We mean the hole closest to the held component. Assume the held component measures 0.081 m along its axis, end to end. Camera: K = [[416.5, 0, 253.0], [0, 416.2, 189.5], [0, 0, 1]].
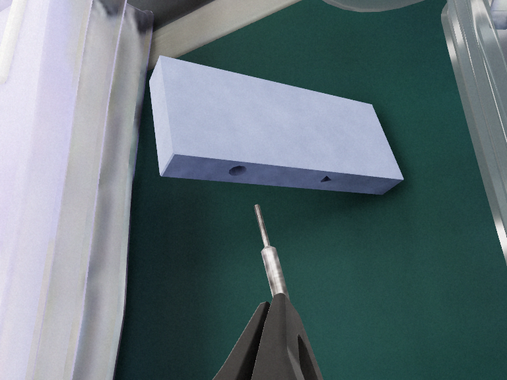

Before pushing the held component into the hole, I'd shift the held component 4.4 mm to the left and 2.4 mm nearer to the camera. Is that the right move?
Not yet. Swing the held component's tail end 5.2 degrees nearer to the camera, pivoting on its leading end. Then make that move, and guide it straight in.
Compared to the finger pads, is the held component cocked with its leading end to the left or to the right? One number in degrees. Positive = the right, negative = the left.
-0.1
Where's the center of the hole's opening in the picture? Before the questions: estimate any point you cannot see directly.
(237, 170)
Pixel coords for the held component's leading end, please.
(256, 204)
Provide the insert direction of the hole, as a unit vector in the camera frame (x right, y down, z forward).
[-0.20, -0.87, 0.46]
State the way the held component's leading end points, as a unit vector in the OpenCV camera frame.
[-0.24, -0.90, 0.37]
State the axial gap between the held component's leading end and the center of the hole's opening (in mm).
15.9
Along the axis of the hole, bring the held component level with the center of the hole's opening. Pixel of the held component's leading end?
(248, 171)
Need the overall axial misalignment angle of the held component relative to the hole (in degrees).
5.5
